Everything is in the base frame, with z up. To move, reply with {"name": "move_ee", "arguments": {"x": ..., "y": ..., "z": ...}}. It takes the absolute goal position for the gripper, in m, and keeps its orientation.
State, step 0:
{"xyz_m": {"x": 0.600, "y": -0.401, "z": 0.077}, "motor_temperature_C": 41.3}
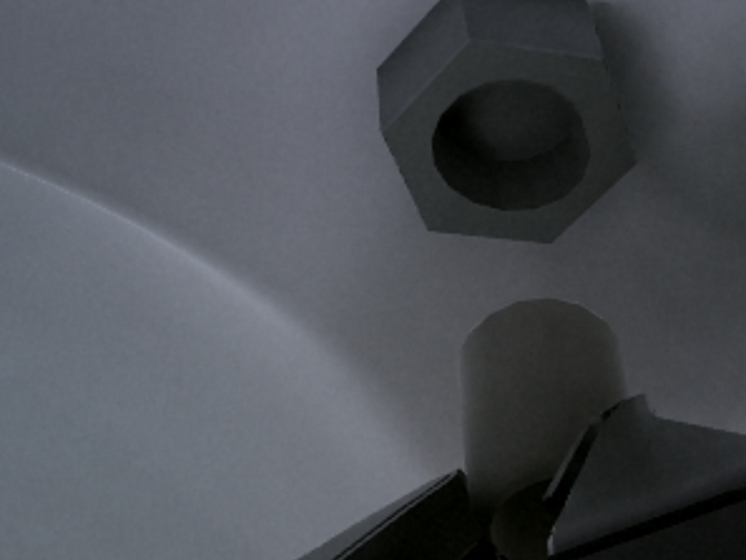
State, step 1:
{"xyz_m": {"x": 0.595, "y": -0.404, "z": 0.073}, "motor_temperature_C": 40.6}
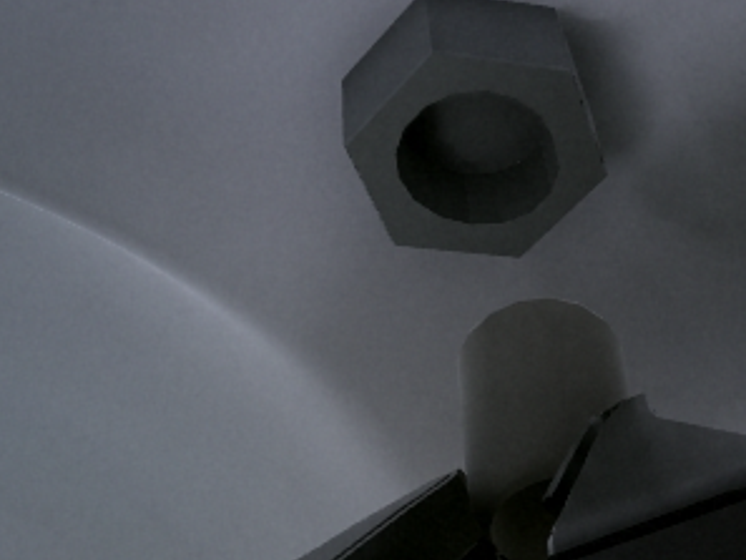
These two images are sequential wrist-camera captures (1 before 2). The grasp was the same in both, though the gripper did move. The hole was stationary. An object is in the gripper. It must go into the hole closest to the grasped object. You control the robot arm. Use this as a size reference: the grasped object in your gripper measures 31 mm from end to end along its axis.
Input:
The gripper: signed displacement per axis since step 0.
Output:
{"x": -0.005, "y": -0.003, "z": -0.004}
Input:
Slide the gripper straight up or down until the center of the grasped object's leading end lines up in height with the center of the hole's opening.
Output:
{"name": "move_ee", "arguments": {"x": 0.595, "y": -0.404, "z": 0.043}}
